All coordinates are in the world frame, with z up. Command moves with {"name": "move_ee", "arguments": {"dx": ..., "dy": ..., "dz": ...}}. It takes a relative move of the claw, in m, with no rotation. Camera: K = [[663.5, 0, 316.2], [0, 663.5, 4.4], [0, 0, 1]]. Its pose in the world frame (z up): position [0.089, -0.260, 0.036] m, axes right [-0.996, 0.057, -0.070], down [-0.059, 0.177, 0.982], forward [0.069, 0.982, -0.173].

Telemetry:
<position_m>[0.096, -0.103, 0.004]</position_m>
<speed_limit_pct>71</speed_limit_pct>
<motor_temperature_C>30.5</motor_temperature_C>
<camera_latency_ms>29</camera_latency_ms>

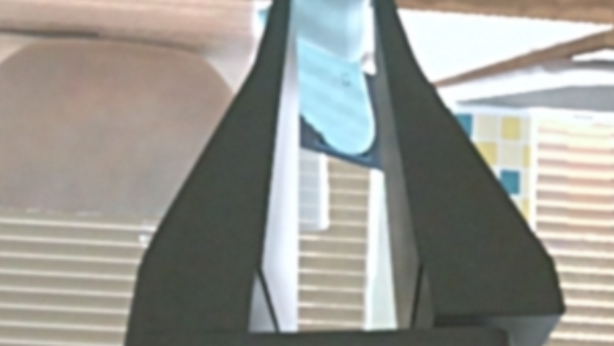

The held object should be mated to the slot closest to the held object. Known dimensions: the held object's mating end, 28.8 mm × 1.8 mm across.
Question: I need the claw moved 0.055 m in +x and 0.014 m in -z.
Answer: {"name": "move_ee", "arguments": {"dx": 0.055, "dy": 0.000, "dz": -0.014}}
